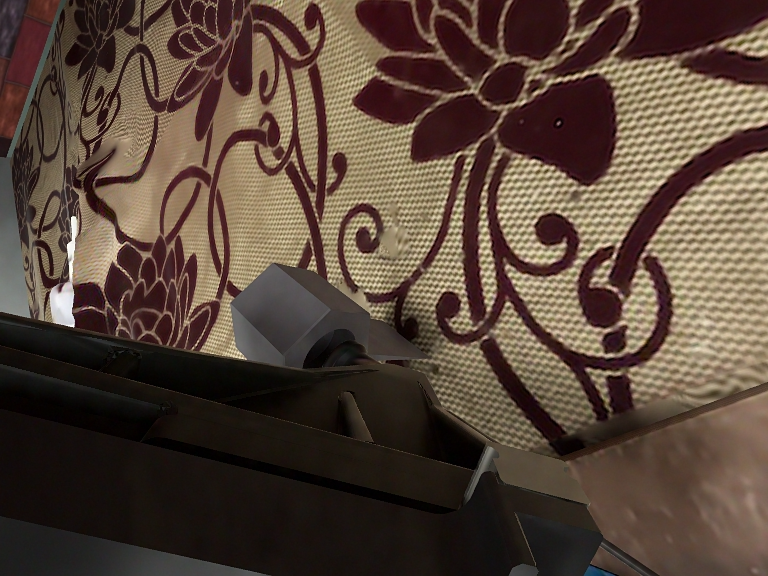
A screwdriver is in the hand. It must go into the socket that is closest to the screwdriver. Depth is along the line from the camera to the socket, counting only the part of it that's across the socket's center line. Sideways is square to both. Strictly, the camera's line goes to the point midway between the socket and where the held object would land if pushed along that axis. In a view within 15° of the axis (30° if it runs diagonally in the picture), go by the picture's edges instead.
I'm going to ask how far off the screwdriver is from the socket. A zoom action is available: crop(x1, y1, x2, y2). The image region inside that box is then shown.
crop(260, 290, 380, 410)
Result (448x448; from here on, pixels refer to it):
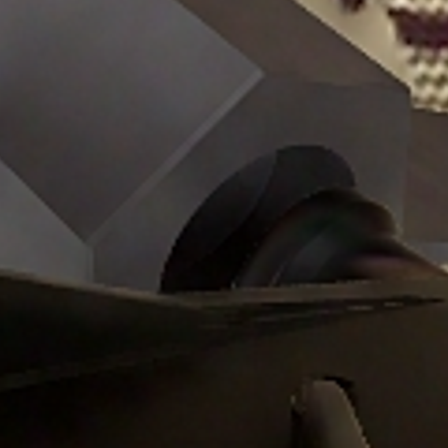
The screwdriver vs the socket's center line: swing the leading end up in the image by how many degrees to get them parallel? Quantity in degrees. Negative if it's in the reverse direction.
7
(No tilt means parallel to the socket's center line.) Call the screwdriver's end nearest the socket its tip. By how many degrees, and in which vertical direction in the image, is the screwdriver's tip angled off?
7° down
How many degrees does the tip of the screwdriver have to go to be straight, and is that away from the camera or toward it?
3°, away from the camera
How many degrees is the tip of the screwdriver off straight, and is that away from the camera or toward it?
3°, toward the camera
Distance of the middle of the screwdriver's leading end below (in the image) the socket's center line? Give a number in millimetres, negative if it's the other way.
0
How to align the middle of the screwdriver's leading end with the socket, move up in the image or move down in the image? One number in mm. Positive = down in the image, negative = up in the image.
0
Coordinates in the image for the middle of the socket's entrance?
(261, 250)
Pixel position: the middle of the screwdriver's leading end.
(296, 274)
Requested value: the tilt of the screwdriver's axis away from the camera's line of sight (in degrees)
59°
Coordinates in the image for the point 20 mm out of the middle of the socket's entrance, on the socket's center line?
(409, 385)
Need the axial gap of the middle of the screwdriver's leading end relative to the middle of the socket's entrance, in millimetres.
5 mm
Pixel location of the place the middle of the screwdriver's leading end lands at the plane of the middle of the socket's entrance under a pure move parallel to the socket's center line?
(263, 245)
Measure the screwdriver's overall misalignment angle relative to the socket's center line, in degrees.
7°
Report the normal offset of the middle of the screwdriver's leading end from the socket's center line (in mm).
1 mm
